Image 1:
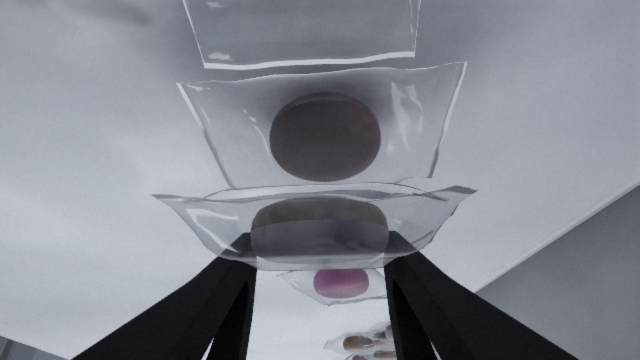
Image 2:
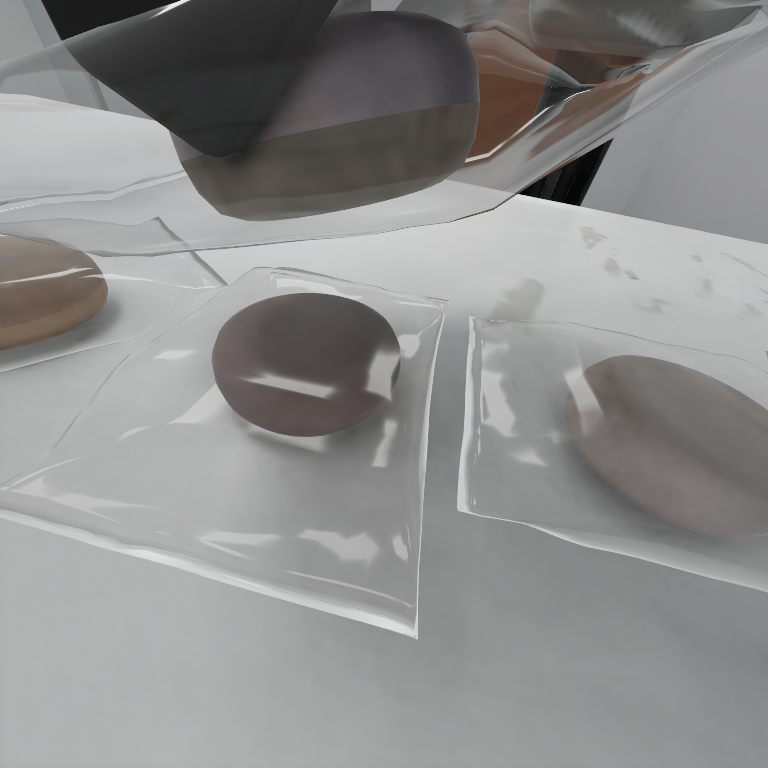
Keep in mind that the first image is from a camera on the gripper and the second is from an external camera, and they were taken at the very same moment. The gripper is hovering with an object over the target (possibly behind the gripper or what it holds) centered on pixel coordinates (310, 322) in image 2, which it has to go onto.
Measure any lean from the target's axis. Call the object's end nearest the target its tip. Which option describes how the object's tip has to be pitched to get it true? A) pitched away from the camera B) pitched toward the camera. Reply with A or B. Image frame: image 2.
A
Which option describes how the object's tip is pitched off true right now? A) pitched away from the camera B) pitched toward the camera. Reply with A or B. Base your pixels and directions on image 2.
B
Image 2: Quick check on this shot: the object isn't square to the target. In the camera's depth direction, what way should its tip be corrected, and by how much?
Away from the camera, 7°
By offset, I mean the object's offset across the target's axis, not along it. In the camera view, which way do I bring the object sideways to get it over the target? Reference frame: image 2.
To the left
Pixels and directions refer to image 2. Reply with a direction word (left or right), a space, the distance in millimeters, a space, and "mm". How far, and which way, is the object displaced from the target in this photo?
right 6.6 mm
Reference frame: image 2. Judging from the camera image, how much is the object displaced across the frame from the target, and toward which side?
6.6 mm toward the right
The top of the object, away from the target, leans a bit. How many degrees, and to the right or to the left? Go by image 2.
14° to the left
